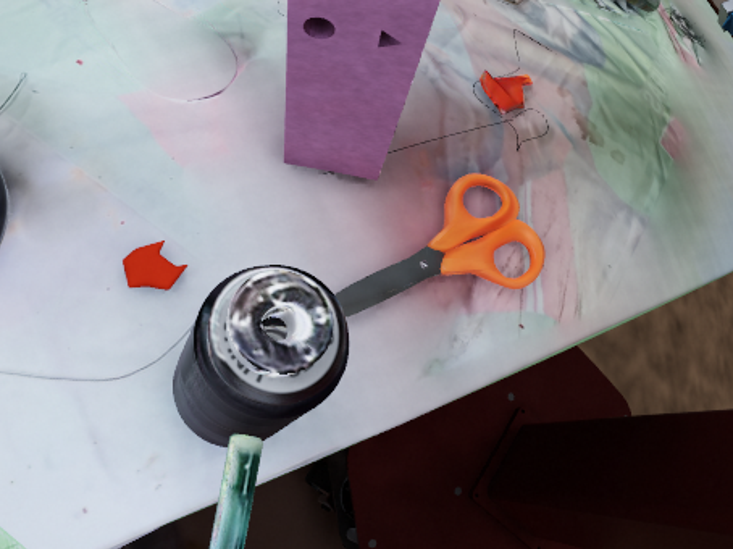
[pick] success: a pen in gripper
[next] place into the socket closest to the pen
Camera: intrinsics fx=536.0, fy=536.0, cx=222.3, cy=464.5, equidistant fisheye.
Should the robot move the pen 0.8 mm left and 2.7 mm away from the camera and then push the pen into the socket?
No. That move goes the wrong way. Move the pen 0.8 mm left and 2.7 mm toward the camera. Then slide it straight in.
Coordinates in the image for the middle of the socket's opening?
[319, 28]
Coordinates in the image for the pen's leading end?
[247, 436]
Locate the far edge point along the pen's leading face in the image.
[247, 437]
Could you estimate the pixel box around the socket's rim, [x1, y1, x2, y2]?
[303, 17, 335, 39]
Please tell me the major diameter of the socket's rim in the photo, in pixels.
32 px
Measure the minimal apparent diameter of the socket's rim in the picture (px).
21 px
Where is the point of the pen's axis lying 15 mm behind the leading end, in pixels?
[236, 493]
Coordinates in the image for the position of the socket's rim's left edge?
[302, 25]
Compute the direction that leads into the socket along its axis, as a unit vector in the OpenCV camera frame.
[0.19, -0.98, -0.01]
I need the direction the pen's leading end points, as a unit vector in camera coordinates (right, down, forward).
[0.18, -0.98, -0.01]
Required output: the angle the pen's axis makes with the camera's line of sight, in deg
87°
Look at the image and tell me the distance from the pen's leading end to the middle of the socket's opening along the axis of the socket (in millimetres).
137.7 mm
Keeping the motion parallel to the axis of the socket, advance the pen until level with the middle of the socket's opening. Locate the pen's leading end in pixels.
[320, 33]
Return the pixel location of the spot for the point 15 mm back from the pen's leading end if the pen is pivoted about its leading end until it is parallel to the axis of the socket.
[236, 493]
